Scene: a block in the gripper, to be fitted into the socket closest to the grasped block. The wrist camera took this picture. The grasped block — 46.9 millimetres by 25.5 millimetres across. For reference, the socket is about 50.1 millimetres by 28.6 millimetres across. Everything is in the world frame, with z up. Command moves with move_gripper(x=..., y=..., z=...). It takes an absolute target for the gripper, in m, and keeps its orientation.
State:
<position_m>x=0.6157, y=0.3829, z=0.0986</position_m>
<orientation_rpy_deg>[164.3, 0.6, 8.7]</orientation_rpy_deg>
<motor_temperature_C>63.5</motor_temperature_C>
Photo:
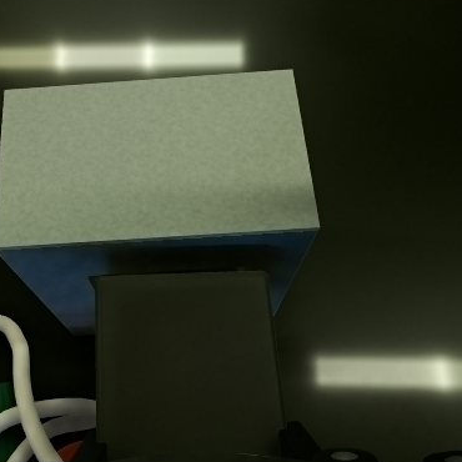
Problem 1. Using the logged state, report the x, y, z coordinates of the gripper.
x=0.6157, y=0.3829, z=0.0986

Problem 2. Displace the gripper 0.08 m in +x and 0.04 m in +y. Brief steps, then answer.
Now at x=0.6157, y=0.3829, z=0.0986
Move by x=0.0800, y=0.0400, z=0.0000
x: 0.6157 + 0.0800 = 0.6957
y: 0.3829 + 0.0400 = 0.4229
z: 0.0986 + 0.0000 = 0.0986
Answer: move_gripper(x=0.6957, y=0.4229, z=0.0986)
